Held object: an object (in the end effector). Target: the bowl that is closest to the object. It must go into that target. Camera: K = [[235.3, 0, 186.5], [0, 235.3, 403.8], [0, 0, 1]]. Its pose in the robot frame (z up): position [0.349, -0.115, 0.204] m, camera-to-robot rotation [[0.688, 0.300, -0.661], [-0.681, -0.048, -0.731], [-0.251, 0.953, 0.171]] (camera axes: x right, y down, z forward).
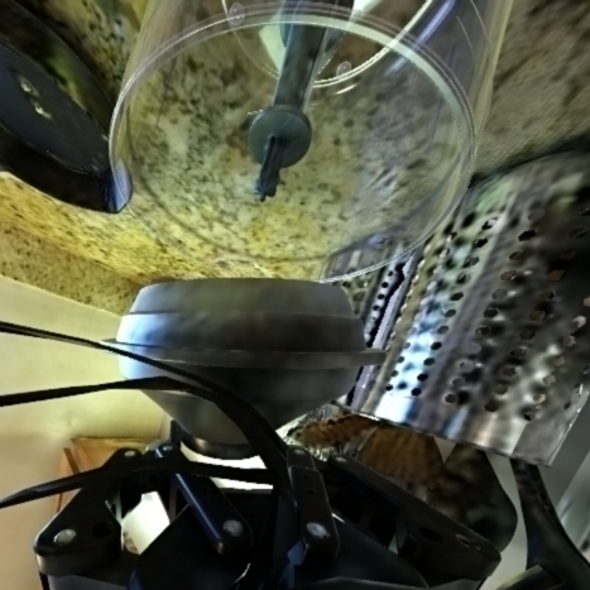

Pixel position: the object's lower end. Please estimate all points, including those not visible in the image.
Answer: [235, 296]

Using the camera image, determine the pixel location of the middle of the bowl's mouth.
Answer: [257, 222]

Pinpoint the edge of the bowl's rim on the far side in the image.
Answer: [242, 276]

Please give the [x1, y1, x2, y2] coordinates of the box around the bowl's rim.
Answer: [117, 20, 461, 282]

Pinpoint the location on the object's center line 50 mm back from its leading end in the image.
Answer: [227, 385]

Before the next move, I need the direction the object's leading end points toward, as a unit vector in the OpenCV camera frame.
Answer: [0.03, -0.95, -0.31]

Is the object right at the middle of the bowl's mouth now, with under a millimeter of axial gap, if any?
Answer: no

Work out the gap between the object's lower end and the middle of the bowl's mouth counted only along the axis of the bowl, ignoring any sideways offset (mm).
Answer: 30.4 mm

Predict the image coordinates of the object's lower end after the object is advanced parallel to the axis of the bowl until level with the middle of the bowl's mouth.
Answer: [252, 236]

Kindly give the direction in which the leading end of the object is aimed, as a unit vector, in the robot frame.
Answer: [-0.06, 0.25, -0.97]

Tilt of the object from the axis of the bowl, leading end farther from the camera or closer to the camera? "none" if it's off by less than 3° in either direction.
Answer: closer

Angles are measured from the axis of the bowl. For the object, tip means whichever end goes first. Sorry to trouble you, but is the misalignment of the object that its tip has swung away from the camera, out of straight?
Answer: No

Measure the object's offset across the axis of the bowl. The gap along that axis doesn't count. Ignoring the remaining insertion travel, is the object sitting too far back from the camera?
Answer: Yes.

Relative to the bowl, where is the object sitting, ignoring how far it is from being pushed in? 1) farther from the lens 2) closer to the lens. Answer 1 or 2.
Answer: 1

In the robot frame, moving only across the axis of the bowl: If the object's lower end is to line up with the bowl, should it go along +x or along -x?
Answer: +x

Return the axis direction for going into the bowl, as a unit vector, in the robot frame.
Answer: [0.00, 0.00, -1.00]

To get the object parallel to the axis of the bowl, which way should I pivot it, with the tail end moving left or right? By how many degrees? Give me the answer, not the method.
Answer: left, 12°

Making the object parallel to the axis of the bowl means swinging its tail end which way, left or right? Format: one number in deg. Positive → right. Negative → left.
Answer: -12

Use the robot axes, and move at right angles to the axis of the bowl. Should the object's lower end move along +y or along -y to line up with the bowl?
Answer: +y
